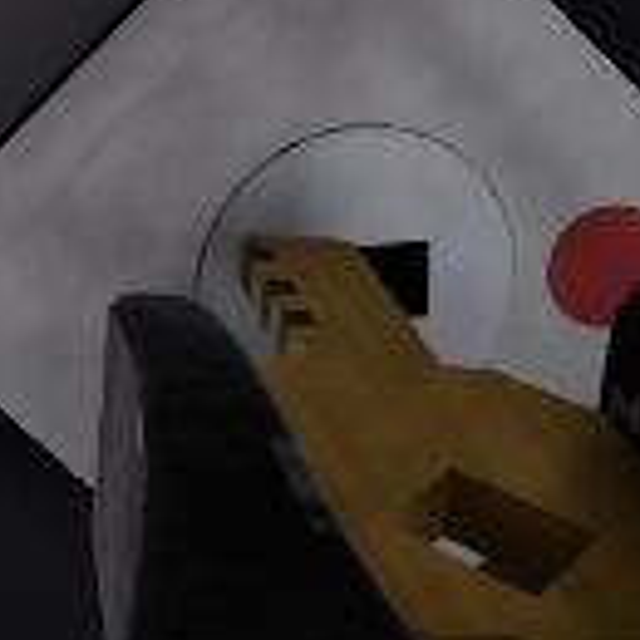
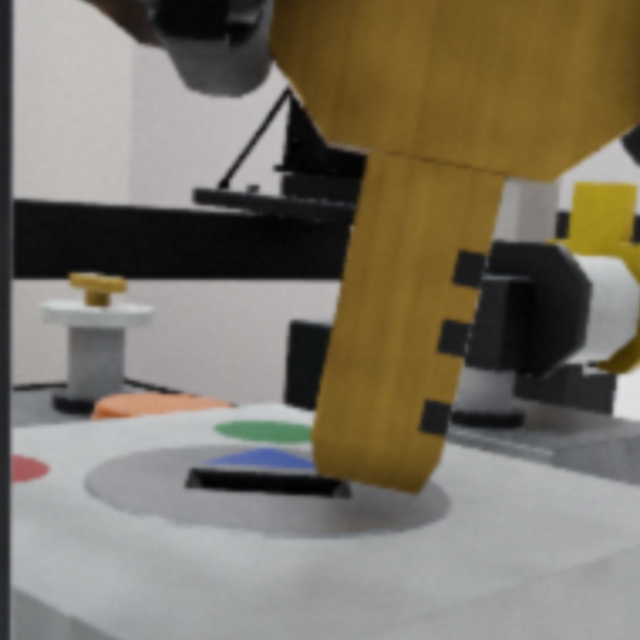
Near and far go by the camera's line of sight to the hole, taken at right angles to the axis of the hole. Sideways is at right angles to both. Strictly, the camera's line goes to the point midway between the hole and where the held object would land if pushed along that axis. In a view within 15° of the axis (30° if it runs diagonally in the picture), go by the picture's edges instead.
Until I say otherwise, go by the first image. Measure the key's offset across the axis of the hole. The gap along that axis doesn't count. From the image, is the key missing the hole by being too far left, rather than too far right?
Yes
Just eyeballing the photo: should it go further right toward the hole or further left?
It should go further right.
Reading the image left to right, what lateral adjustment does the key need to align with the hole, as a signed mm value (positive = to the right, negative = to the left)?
+2.1 mm
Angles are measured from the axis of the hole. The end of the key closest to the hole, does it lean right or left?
It leans right.
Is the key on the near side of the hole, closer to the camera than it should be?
Yes
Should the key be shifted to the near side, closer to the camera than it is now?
No
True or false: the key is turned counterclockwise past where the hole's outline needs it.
False
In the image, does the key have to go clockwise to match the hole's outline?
No.
